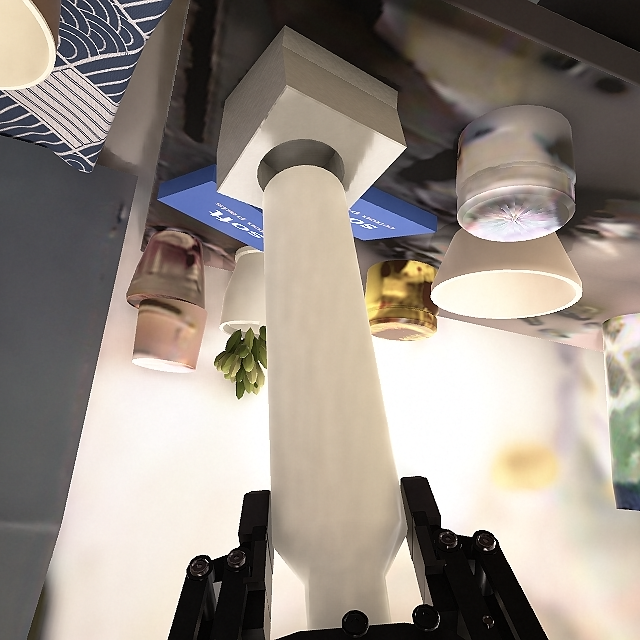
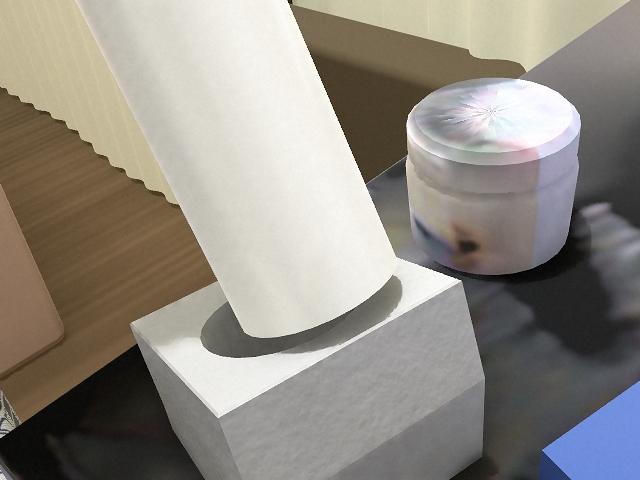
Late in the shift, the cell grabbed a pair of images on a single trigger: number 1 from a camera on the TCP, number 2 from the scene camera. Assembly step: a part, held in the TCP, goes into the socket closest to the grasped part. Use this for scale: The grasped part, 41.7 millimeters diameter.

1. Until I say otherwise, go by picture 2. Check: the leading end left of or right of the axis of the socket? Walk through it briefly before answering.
Leading end at [318, 290], socket at [280, 310]
Gap along the axis ≈ 5.2 mm
Pushed straight in, it lands at [323, 308]
Its miss has a component of 42.2 px right
Scale that way ≈ 3.94 px/mm
Offset = 42.2 / 3.94 = 10.7 mm
So: right
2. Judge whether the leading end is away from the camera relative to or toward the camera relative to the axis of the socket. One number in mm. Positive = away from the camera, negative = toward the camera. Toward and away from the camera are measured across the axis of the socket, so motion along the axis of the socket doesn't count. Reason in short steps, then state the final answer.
Picture 2: leading end at [318, 290], socket at [280, 310]
Picture 1: leading end at [304, 200], socket at [301, 174]
Let g be the gap along the axis, d the offset away from picture 2's camera, and s the offset to the right in picture 2
s ≈ 10.7 mm
In picture 2 it looks 1.8 mm out along the axis: 0.91 g + 0.42 d - 0.01 s = 1.8
In picture 1 it looks 0.0 mm across the axis (right is positive): 0.85 d + 0.53 s = 0.0
Solving: g = 5.2 mm, d = -6.7 mm
So: -6.7
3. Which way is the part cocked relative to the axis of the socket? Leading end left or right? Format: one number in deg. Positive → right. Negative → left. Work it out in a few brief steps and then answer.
Leading end at [318, 290]
50 mm back along its center line: [231, 103]
If it were straight, that would be at [256, 95]
The difference has a component of 26.4 px left
At about 4.42 px/mm, that's 26.4 / 4.42 = 6.0 mm
Its back end leans asin(6.0 / 50) = 7° that way, so its leading end points right
So: 7
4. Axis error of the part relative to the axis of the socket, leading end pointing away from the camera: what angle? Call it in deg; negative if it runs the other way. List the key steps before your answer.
If it were straight, the part would be seen about 66° from end-on
It's seen about 70° from end-on
Its back end leans 70 - 66 = 4° away from the camera, so its leading end points toward the camera
So: -4
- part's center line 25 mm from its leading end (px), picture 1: [307, 233]
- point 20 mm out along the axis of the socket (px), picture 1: [304, 204]
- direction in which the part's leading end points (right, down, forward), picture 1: [-0.09, -0.76, 0.64]
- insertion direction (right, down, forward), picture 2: [0.27, 0.89, 0.35]
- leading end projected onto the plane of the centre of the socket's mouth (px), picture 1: [303, 193]
